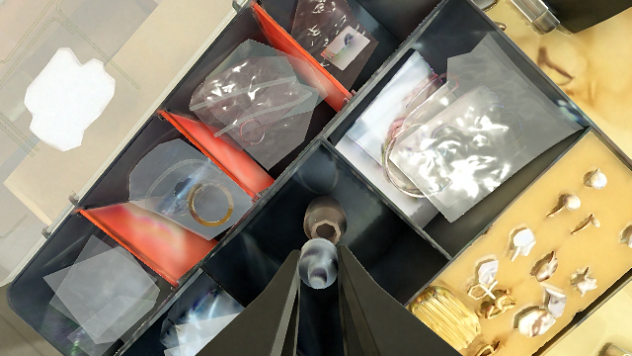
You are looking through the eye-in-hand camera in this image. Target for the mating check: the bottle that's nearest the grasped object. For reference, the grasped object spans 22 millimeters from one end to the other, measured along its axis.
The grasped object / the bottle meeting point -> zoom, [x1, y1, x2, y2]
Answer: [270, 160, 400, 290]
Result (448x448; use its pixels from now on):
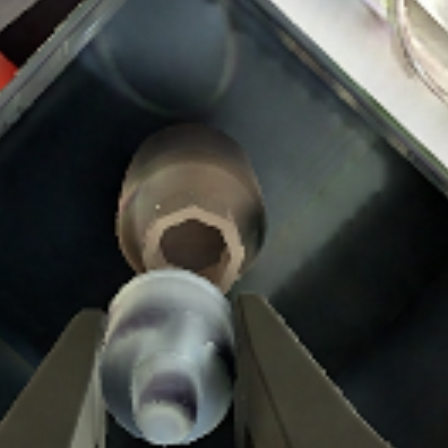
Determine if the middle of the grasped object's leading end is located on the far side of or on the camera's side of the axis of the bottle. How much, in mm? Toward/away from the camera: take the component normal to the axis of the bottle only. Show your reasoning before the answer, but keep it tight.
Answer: Leading end at [171, 334], bottle at [192, 256]
Gap along the axis ≈ 2.6 mm
Pushed straight on, it lands at [172, 325]
Its miss has a component of 70.4 px away from the camera
Scale that way ≈ 7.72 px/mm
Offset = 70.4 / 7.72 = 9.1 mm
So: Far side, 9.1 mm
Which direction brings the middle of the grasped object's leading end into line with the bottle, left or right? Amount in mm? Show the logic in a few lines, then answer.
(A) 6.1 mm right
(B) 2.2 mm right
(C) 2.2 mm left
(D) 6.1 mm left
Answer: Leading end at [171, 334], bottle at [192, 256]
Gap along the axis ≈ 2.6 mm
Pushed straight on, it lands at [172, 325]
Its miss has a component of 17.5 px left
Scale that way ≈ 7.89 px/mm
Offset = 17.5 / 7.89 = 2.2 mm
So: B
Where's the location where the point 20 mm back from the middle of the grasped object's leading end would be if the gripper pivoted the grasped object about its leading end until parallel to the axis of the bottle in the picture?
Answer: [167, 411]
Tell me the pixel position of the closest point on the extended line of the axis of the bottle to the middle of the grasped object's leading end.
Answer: [192, 262]
